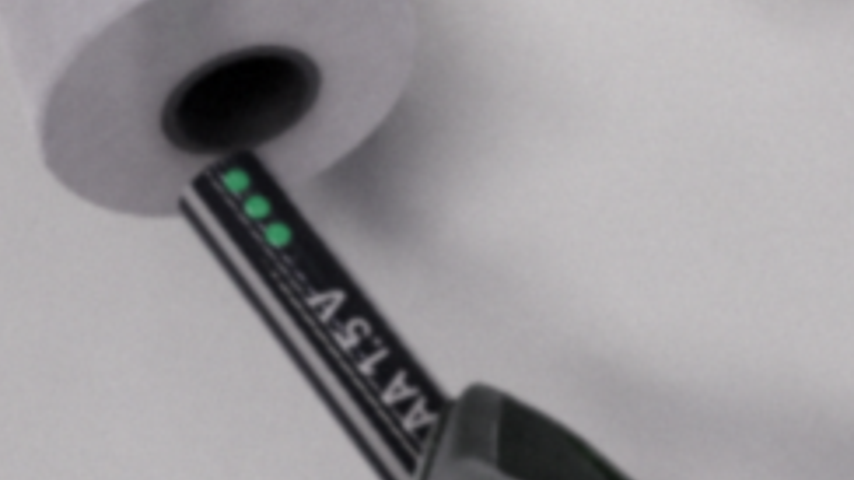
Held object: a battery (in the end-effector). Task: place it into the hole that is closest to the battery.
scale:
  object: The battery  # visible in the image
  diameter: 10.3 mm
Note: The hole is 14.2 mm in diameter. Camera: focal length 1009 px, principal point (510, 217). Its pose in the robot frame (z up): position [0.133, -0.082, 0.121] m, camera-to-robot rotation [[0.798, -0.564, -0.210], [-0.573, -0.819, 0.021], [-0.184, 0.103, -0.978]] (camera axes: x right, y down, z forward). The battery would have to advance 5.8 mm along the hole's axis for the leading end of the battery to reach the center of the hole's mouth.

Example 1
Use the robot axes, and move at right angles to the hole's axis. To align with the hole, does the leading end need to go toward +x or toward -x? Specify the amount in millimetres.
+x, 6.1 mm
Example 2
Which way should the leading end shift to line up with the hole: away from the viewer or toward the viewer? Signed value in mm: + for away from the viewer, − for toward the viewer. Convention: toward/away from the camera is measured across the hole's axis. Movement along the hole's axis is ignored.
-2.7
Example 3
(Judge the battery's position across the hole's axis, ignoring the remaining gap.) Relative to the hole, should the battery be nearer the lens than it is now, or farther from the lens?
Nearer
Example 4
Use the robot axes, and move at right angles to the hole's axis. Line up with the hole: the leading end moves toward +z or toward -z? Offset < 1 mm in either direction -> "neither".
neither
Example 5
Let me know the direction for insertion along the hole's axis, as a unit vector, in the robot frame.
[0.00, 0.92, -0.39]
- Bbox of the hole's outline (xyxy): [175, 55, 307, 147]
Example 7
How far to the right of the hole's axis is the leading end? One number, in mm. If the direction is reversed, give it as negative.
-5.5
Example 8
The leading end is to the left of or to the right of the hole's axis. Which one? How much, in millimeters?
Left, 5.5 mm
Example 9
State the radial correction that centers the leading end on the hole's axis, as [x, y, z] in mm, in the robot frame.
[6.1, 0.0, -0.1]
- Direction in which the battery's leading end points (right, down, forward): [-0.63, -0.75, 0.21]
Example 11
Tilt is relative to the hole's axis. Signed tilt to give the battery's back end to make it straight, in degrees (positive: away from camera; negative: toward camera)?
-8.7°
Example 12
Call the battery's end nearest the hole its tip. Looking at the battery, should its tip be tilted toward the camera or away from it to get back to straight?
away
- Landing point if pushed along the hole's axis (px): (199, 136)
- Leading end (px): (218, 179)
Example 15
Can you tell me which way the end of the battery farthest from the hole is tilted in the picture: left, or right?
Right
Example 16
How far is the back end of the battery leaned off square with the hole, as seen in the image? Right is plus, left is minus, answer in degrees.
12.1°
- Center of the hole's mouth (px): (243, 103)
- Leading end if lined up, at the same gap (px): (263, 146)
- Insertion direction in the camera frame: [-0.46, -0.80, 0.40]
